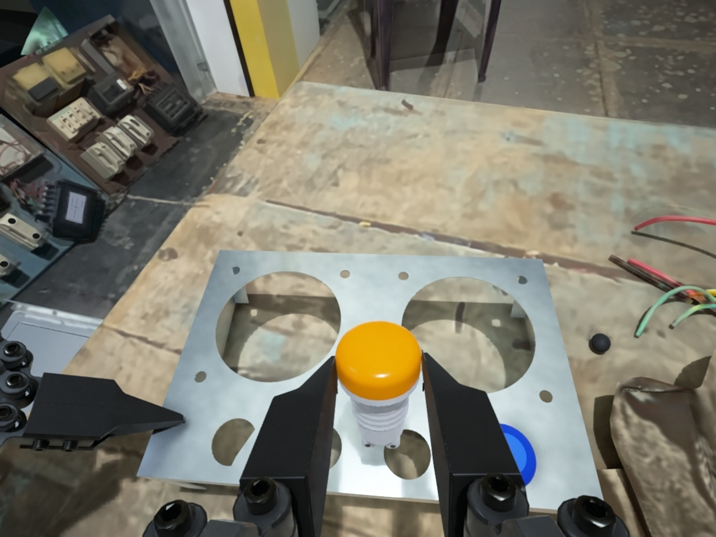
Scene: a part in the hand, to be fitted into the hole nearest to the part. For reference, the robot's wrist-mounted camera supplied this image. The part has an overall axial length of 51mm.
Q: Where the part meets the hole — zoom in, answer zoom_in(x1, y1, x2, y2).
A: zoom_in(270, 290, 500, 520)
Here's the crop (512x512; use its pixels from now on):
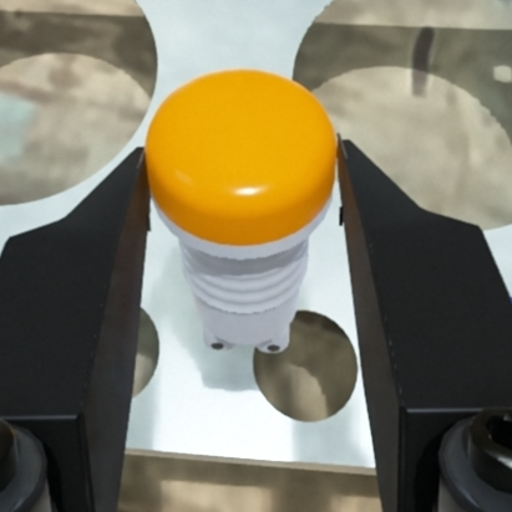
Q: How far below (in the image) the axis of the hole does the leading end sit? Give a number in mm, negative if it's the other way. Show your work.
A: Leading end at [246, 324], hole at [305, 363]
Gap along the axis ≈ 36.2 mm
Pushed straight in, it lands at [247, 372]
Its miss has a component of 7.7 px down in the image
Scale that way ≈ 5.26 px/mm
Offset = 7.7 / 5.26 = 1.5 mm
Answer: 1.5
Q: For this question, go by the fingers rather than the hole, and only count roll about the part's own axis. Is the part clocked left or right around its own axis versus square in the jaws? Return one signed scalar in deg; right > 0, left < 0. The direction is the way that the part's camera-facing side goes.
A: -3
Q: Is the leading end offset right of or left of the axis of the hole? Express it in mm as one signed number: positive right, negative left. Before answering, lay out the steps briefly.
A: Leading end at [246, 324], hole at [305, 363]
Gap along the axis ≈ 36.2 mm
Pushed straight in, it lands at [247, 372]
Its miss has a component of 58.5 px left
Scale that way ≈ 4.89 px/mm
Offset = 58.5 / 4.89 = 12.0 mm
Answer: -12.0
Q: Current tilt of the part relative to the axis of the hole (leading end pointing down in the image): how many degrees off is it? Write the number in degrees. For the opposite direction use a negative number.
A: 17
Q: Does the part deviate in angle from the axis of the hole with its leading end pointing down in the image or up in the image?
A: Down
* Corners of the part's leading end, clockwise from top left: [208, 293], [286, 296], [287, 357], [204, 354]
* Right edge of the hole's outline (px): [358, 363]
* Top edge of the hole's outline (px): [301, 309]
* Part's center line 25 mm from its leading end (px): [243, 234]
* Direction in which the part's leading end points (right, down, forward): [0.05, 0.81, 0.58]
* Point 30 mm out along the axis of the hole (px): [313, 324]
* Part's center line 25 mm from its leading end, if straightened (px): [245, 279]
